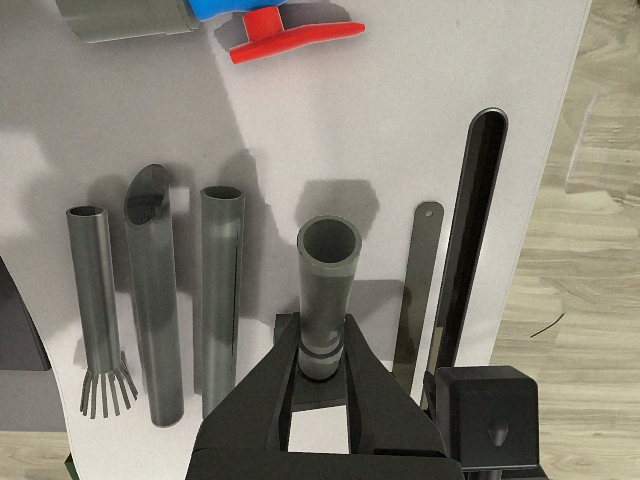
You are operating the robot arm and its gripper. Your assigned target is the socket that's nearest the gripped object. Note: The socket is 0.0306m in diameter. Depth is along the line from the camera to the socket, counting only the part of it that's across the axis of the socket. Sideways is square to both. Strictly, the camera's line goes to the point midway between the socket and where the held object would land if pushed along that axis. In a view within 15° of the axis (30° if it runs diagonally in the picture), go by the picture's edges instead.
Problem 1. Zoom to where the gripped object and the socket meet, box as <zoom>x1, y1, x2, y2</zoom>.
<zoom>260, 270, 410, 420</zoom>
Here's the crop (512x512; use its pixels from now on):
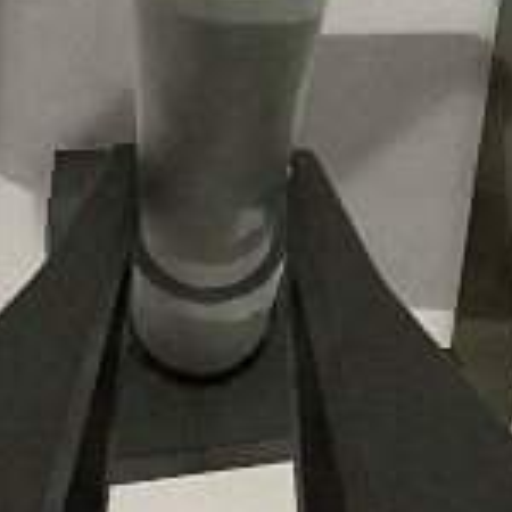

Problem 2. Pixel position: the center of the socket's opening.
(197, 303)

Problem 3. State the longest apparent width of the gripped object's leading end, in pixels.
142 px

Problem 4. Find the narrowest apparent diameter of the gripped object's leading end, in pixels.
138 px

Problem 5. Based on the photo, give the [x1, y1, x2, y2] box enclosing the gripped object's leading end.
[130, 232, 269, 374]

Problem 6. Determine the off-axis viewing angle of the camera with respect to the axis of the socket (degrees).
19 degrees

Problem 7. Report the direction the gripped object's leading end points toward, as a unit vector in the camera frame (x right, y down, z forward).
[-0.03, 0.55, 0.83]

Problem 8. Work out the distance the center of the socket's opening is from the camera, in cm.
24.0 cm

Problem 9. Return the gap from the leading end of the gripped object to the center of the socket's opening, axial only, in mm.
3 mm

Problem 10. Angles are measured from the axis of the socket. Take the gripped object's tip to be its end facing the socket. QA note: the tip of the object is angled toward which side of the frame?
Right

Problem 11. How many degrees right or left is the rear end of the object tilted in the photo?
4° left.

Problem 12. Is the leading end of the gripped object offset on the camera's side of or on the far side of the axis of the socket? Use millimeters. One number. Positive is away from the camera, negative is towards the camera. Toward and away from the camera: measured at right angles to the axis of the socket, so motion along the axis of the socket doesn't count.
0

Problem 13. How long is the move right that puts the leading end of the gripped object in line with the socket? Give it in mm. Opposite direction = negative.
0
